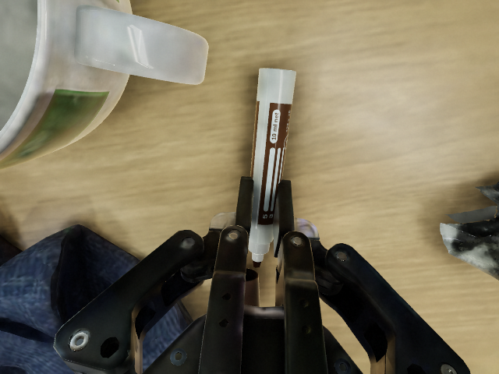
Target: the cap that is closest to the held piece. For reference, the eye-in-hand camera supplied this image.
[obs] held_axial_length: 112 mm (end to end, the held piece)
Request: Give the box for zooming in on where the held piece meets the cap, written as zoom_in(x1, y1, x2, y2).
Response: zoom_in(200, 190, 300, 290)
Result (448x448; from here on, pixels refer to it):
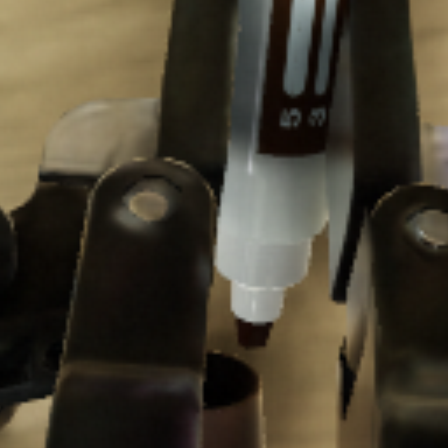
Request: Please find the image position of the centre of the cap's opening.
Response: [204, 379]
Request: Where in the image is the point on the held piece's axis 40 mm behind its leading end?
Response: [283, 75]
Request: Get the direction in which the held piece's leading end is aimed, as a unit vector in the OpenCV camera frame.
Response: [-0.09, 0.95, 0.31]
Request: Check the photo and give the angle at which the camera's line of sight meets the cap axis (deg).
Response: 58°
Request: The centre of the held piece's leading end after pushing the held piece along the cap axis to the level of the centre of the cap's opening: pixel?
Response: [252, 382]
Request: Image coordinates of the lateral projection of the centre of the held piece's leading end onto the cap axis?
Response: [205, 348]
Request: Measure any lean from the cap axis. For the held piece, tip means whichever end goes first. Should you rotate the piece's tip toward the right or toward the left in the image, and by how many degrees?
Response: Toward the right, 3°
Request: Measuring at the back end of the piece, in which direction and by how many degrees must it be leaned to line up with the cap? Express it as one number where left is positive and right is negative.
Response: +3°
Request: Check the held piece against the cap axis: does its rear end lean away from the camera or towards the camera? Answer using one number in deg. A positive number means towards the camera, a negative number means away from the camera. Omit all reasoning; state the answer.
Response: 2
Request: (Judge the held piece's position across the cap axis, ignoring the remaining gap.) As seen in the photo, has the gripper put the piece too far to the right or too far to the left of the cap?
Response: It has put it too far to the right.
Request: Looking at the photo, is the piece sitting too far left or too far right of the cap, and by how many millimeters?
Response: Too far right, 6.5 mm
